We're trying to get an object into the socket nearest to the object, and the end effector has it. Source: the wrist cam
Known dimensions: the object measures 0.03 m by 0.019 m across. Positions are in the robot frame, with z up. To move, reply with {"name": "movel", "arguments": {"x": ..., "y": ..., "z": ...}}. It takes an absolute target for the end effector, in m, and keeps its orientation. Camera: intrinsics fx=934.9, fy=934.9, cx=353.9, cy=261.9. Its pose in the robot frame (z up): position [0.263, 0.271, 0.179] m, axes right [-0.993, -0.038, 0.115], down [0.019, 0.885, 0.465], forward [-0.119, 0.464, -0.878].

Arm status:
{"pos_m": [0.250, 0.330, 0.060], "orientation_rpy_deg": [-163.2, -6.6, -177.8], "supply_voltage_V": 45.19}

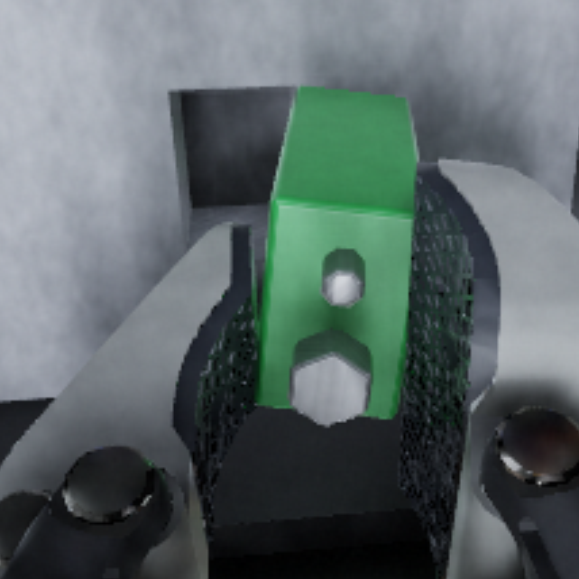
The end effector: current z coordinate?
0.060 m
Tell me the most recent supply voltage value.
45.19 V
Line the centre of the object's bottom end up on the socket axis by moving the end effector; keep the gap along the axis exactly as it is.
{"name": "movel", "arguments": {"x": 0.268, "y": 0.332, "z": 0.060}}
